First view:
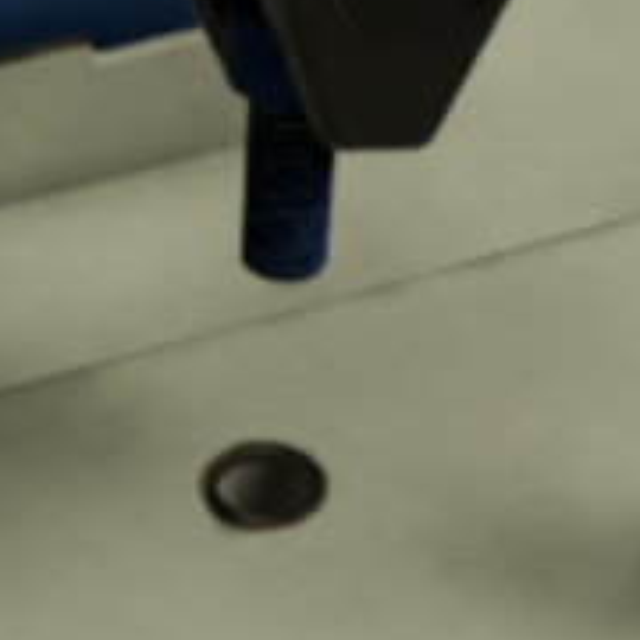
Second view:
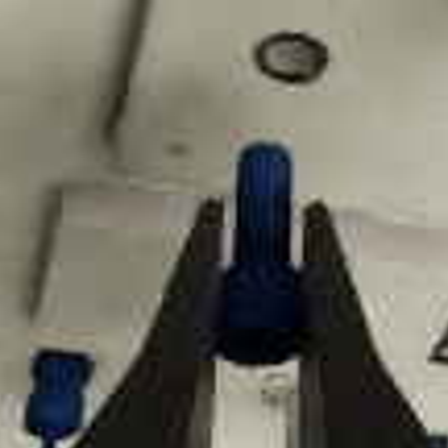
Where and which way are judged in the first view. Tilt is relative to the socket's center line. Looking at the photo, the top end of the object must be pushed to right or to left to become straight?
left

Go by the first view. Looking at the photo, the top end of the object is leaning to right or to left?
right

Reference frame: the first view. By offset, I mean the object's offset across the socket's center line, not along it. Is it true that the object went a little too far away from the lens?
Yes

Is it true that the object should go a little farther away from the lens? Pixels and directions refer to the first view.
No

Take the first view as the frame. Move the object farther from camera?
No

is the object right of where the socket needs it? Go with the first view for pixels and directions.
yes

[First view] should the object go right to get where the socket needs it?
no

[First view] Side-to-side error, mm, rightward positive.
1.6 mm
